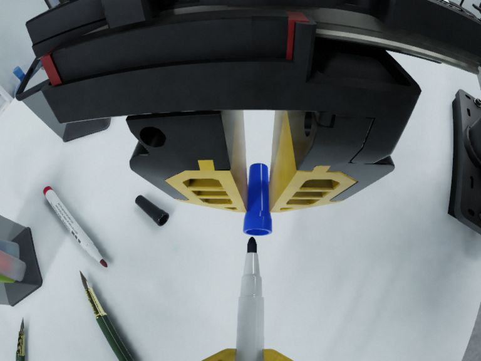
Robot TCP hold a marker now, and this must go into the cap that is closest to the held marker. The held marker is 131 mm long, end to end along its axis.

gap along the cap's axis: 1.7 mm
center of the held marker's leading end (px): (252, 237)
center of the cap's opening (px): (257, 232)
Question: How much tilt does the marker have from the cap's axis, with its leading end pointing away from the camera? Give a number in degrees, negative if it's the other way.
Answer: +8.5
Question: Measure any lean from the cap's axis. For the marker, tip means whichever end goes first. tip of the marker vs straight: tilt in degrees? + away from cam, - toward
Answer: +8.5°
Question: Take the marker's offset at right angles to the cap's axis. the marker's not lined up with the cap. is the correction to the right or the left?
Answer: to the right
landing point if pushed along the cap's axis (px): (252, 233)
